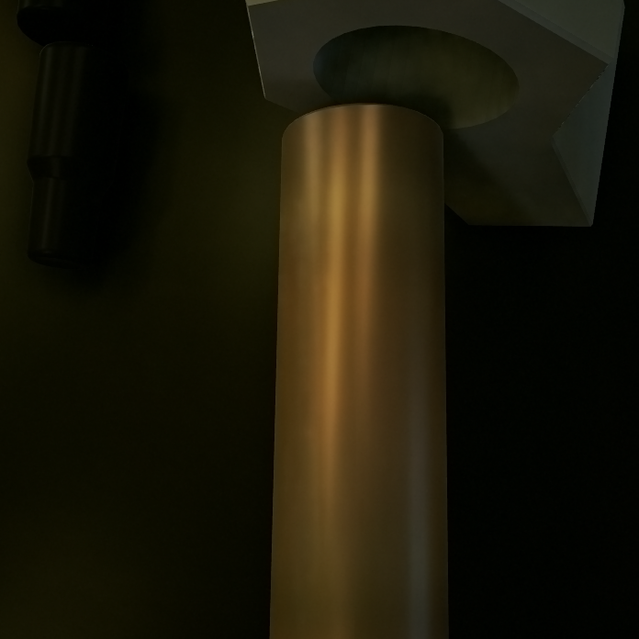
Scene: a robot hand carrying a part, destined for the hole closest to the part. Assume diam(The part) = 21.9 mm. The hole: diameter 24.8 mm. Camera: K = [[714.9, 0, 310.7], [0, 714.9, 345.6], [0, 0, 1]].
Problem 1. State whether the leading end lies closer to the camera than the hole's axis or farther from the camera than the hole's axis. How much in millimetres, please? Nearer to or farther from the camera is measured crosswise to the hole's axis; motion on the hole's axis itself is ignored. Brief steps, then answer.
Leading end at (362, 140), hole at (413, 84)
Gap along the axis ≈ 3.3 mm
Pushed straight in, it lands at (366, 117)
Its miss has a component of 40.7 px farther from the camera
Scale that way ≈ 3.51 px/mm
Offset = 40.7 / 3.51 = 11.6 mm
Final answer: farther, 11.6 mm
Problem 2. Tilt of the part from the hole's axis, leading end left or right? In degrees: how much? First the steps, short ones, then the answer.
Leading end at (362, 140)
50 mm back along its center line: (359, 514)
If it were straight, that would be at (294, 505)
The difference has a component of 64.8 px right
At about 7.8 px/mm, that's 64.8 / 7.8 = 8.3 mm
Its tail end leans asin(8.3 / 50) = 10° that way, so its leading end points left
Final answer: left, 10 degrees
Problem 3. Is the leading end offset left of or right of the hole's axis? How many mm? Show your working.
Leading end at (362, 140), hole at (413, 84)
Gap along the axis ≈ 3.3 mm
Pushed straight in, it lands at (366, 117)
Its miss has a component of 40.5 px left
Scale that way ≈ 7.74 px/mm
Offset = 40.5 / 7.74 = 5.2 mm
Final answer: left, 5.2 mm
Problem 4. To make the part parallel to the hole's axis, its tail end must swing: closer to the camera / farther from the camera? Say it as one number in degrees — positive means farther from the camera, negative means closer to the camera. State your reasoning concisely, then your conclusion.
If it were straight, the part would be seen about 68° from end-on
It's seen about 65° from end-on
Its tail end leans 68 - 65 = 3° closer to the camera, so its leading end points farther from the camera
Final answer: +3
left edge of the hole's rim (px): (312, 67)
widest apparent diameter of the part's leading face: 161 px
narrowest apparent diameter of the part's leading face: 70 px
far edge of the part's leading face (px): (358, 172)
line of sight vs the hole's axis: 63 degrees
